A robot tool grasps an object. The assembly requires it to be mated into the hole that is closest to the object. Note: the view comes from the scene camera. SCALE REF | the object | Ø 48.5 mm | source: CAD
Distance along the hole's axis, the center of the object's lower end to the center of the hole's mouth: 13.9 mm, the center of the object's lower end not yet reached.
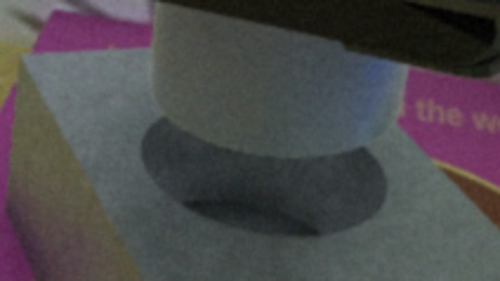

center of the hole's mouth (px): (263, 163)
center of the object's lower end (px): (272, 94)
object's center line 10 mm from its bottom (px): (278, 48)
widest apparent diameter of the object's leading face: 252 px
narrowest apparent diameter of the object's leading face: 120 px
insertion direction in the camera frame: [-0.09, 0.81, 0.58]
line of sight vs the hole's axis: 59 degrees
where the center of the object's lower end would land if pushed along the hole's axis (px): (258, 155)

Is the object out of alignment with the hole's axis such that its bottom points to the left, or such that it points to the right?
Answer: right

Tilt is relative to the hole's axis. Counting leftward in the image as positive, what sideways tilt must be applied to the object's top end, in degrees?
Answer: -4°

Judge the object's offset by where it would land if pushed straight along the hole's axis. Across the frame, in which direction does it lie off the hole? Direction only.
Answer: left

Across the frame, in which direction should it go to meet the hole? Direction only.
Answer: right

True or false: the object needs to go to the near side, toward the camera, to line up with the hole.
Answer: True

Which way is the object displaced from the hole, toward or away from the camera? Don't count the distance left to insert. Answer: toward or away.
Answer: away
